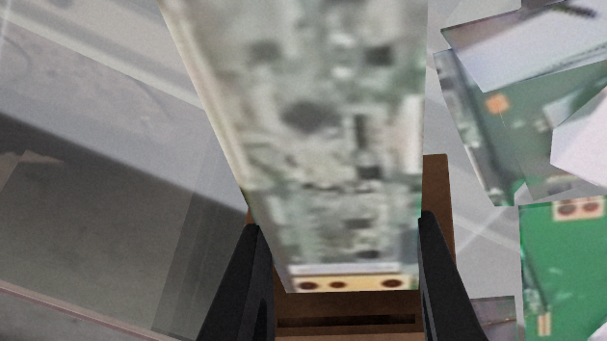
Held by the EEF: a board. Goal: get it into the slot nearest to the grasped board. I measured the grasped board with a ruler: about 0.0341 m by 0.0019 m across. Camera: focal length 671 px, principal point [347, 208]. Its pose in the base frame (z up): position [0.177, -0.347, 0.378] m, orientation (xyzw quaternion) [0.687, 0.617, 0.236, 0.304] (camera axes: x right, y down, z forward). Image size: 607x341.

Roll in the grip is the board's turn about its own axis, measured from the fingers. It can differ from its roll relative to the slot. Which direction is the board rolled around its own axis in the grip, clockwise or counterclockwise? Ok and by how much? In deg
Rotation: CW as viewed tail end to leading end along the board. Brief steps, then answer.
Across its leading end, its midline runs from [286, 289] to [418, 286]
Square in the fingers, that would run from [286, 291] to [418, 284]
So it's rolled about 2° clockwise
=> Clockwise, 2 degrees
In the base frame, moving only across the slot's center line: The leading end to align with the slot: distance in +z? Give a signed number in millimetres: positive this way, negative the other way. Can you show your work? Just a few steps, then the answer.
Move right ≈ -3.4 mm, along [0.00, 0.98, -0.22]
Move away from the camera ≈ -7.9 mm, along [0.00, -0.22, -0.98]
z: -3.4 × -0.22 + -7.9 × -0.98 = 8.5 mm
=> 8.5
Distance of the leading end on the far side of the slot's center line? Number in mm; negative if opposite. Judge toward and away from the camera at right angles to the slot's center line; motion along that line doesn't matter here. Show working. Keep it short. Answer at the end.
Leading end at [352, 287], slot at [345, 320]
Gap along the axis ≈ 2.5 mm
Pushed straight in, it lands at [353, 293]
Its miss has a component of 24.8 px away from the camera
Scale that way ≈ 3.13 px/mm
Offset = 24.8 / 3.13 = 7.9 mm
=> 7.9
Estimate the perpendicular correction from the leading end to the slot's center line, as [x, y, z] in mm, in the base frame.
[0.0, -1.6, 8.5]
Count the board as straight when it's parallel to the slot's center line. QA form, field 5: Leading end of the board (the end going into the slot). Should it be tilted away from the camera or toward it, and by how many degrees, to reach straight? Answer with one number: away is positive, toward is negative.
-17°
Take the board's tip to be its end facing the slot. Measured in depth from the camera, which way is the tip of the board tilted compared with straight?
Away from the camera
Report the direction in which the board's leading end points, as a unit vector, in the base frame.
[0.96, -0.06, -0.29]
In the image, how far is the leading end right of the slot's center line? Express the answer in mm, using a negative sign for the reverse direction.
3.4
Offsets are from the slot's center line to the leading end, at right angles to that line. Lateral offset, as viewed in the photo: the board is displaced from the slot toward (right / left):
Right
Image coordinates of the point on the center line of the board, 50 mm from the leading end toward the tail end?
[332, 193]
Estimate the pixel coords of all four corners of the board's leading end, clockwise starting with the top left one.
[286, 286], [418, 282], [418, 289], [286, 293]
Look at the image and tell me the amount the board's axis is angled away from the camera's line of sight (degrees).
22 degrees
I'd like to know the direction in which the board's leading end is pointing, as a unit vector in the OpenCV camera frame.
[0.08, 0.47, 0.88]
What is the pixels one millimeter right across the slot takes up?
4.0
